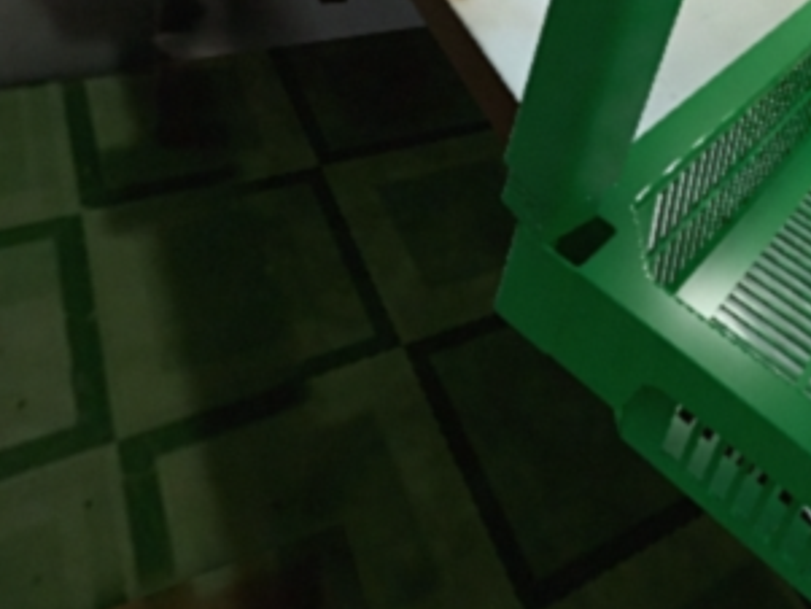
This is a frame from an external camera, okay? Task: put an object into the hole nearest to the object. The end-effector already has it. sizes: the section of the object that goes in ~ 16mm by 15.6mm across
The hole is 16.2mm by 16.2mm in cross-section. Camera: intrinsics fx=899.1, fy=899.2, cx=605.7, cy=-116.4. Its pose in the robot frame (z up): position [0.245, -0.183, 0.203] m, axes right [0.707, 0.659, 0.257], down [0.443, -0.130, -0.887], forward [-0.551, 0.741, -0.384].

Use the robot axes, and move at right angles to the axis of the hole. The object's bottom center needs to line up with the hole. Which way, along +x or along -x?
+x
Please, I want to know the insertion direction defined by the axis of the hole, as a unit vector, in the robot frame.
[0.00, 0.00, -1.00]
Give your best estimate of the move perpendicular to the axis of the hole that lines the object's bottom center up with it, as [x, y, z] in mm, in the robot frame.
[4.5, 5.0, 0.0]
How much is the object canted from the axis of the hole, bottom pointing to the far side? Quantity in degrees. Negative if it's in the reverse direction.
0
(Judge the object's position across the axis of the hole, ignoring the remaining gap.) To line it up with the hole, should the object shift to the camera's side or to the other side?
the other side
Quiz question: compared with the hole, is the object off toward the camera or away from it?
Toward it
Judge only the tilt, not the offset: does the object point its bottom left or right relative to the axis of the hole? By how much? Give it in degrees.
0°
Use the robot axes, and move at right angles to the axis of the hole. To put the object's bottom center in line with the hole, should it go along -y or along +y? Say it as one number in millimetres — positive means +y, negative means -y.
+5.0
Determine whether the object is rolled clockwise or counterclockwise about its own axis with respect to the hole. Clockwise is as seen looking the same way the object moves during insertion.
Clockwise
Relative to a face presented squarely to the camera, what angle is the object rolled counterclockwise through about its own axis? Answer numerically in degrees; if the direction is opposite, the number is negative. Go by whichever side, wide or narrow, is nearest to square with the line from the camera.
-35
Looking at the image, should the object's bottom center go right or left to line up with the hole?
Right
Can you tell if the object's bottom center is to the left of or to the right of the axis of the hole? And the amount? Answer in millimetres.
6.5 mm left
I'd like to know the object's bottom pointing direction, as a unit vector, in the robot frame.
[-0.01, 0.00, -1.00]
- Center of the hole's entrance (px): [570, 228]
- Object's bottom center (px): [546, 208]
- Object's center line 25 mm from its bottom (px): [574, 120]
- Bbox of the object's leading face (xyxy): [498, 173, 594, 246]
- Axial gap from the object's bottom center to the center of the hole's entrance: 4.8 mm
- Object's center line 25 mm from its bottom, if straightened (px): [574, 120]
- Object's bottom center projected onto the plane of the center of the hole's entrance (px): [541, 224]
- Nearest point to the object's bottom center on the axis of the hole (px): [576, 212]
